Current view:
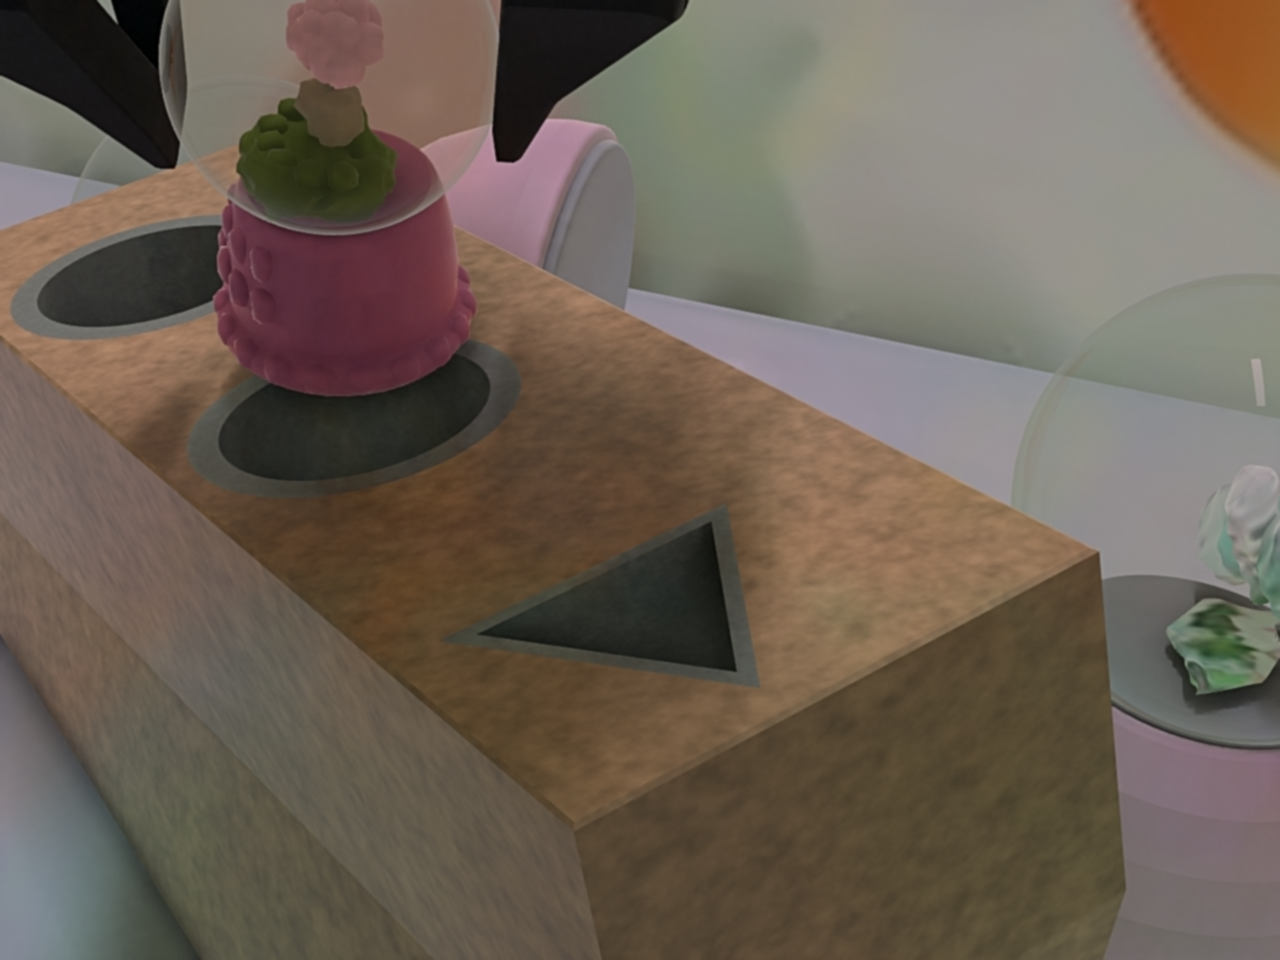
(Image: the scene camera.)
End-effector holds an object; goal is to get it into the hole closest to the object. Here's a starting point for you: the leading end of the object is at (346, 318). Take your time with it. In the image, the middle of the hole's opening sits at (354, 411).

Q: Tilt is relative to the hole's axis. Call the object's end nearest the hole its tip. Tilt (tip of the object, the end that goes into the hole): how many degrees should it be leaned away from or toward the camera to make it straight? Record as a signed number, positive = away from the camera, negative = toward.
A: -16°
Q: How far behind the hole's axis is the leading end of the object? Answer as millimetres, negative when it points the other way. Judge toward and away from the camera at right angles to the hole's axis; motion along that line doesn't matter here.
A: 16.3
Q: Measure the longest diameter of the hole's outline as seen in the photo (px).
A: 277 px
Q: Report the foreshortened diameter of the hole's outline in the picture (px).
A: 118 px
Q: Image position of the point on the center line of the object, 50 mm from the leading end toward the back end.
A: (329, 18)
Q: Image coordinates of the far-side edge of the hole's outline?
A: (341, 356)
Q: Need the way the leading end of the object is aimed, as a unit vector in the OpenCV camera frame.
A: [-0.04, 0.74, 0.68]
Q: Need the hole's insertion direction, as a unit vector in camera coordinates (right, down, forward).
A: [0.16, 0.86, 0.48]
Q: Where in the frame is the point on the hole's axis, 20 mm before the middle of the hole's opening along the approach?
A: (322, 282)
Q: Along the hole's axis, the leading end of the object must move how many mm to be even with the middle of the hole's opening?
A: 7.1 mm
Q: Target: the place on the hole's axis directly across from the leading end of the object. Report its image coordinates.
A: (343, 366)
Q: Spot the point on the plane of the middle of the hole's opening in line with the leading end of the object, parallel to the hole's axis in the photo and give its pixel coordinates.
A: (356, 361)
